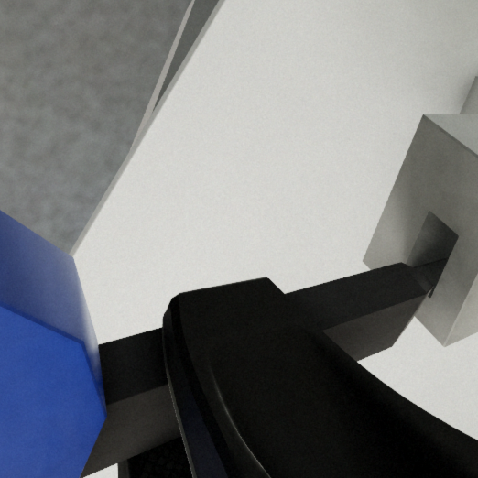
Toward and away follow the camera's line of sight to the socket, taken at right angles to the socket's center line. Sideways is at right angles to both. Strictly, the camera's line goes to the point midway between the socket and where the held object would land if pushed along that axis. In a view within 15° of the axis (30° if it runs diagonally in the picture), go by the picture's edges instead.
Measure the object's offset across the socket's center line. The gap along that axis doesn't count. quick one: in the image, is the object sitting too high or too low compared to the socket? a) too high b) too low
b
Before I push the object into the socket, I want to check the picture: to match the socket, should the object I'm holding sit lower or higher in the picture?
higher
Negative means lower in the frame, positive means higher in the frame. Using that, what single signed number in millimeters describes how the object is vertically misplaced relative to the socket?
-10 mm
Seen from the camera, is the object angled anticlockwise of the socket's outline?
No
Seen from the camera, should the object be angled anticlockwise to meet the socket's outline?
Yes
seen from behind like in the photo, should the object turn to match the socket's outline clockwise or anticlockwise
anticlockwise
